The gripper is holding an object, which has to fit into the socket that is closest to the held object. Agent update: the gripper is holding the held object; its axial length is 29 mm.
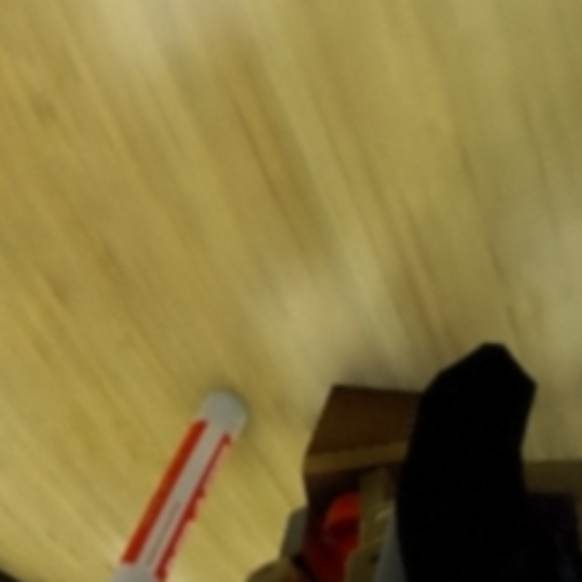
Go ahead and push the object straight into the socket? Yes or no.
No. Swing the object's back end 3° right, pivoting on its leading end. Then guide it straight in.
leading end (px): (355, 517)
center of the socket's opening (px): (356, 515)
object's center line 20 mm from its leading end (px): (355, 545)
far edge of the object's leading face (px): (358, 541)
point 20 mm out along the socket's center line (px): (360, 542)
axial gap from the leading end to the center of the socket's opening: 1.2 mm
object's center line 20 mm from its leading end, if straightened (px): (359, 544)
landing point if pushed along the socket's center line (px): (354, 515)
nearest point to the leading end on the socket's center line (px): (356, 516)
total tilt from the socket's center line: 3°
